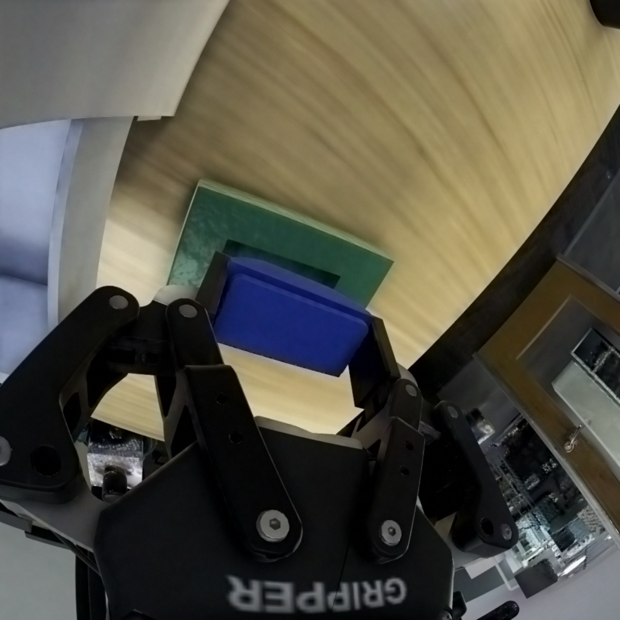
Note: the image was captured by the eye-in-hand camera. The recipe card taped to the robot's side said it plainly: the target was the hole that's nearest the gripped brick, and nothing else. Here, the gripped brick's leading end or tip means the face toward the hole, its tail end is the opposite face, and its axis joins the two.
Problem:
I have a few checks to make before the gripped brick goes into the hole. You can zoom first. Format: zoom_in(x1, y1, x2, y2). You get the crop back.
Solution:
zoom_in(150, 160, 400, 410)
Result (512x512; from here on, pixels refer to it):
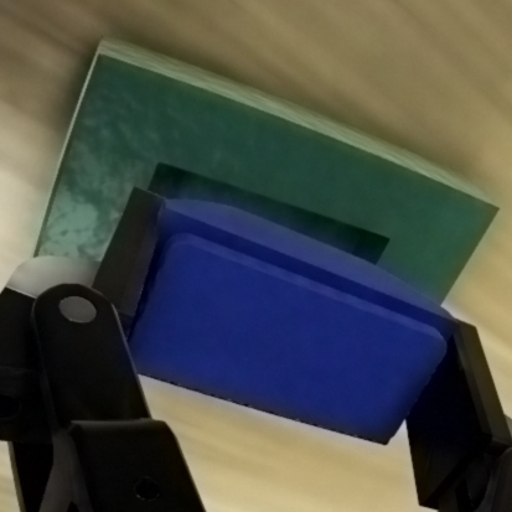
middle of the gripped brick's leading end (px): [272, 300]
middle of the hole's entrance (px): [256, 257]
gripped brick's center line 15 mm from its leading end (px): [285, 332]
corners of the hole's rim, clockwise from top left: [158, 161], [390, 238], [336, 335], [114, 279]
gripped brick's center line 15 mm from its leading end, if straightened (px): [288, 341]
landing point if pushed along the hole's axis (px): [251, 244]
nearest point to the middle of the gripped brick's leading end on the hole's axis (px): [278, 314]
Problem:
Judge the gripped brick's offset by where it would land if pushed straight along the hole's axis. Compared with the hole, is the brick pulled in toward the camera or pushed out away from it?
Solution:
Pulled in
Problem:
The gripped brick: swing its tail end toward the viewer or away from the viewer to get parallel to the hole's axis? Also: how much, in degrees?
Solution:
8° away
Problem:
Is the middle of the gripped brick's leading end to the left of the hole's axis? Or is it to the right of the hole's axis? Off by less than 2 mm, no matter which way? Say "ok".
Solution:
ok
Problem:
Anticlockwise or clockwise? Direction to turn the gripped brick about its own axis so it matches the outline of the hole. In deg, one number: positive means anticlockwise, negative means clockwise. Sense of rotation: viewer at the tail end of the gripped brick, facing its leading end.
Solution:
3
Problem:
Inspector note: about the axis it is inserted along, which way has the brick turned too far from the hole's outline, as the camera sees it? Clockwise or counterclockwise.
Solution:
clockwise
